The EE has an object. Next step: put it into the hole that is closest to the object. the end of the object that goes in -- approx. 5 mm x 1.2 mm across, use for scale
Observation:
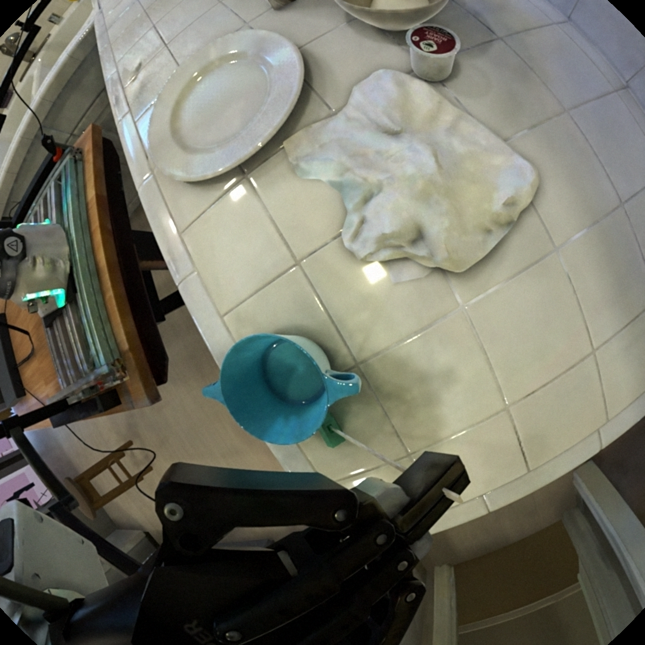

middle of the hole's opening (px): (330,428)
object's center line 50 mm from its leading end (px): (348,438)
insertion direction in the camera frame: [-0.32, 0.28, 0.91]
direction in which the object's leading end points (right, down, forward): [-0.23, 0.18, 0.96]
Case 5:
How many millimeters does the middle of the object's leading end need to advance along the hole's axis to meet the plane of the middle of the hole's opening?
Unclear at this size: about 0 to 18 mm. A closer look would help.
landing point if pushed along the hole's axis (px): (329,427)
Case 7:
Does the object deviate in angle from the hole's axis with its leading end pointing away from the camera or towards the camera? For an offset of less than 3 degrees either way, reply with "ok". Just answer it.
away
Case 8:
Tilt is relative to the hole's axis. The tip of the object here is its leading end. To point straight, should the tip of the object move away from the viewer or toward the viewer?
toward
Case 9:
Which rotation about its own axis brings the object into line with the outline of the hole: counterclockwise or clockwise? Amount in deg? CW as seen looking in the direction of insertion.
Can't tell exactly from this view: somewhere between 21 degrees clockwise and 25 degrees counterclockwise. I'd look again from closer, or from another side.
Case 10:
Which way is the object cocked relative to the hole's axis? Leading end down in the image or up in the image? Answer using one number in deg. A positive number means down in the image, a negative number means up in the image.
-7
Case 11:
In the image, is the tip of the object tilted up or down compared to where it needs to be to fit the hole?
up
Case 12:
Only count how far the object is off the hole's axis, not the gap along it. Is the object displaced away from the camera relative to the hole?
No
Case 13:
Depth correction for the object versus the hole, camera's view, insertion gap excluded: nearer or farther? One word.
farther
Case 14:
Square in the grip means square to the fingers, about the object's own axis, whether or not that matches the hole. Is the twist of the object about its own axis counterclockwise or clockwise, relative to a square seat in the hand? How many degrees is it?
Hard to tell from this view: somewhere between 7 degrees clockwise and 39 degrees counterclockwise. A closer look or another angle would help.
